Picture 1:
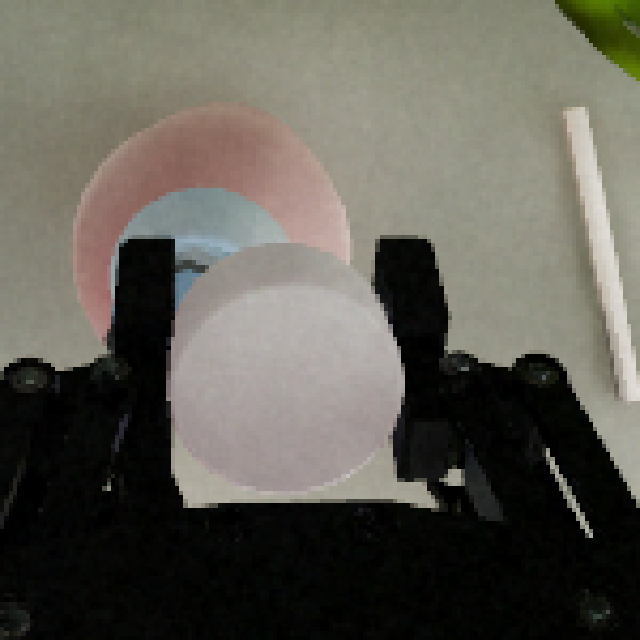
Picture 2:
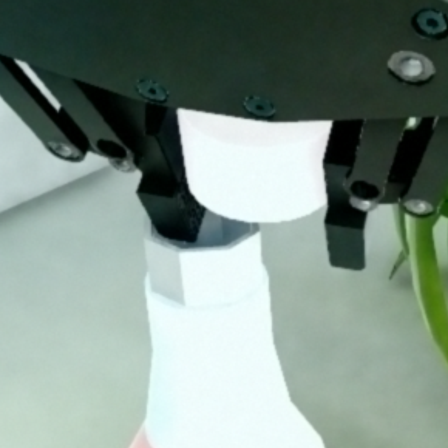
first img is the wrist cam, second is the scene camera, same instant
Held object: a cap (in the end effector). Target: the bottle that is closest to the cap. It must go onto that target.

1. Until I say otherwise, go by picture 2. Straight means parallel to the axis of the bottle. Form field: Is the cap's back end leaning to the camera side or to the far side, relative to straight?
The back end leans 11° to the camera side.
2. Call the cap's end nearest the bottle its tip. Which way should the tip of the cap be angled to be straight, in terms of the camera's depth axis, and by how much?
Toward the camera, 11°
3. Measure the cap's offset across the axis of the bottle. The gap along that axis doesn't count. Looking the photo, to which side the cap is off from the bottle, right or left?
Right
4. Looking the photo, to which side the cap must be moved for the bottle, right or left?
Left
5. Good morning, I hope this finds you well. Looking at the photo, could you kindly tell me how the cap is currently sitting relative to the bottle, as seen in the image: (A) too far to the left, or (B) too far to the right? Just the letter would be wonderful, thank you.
B
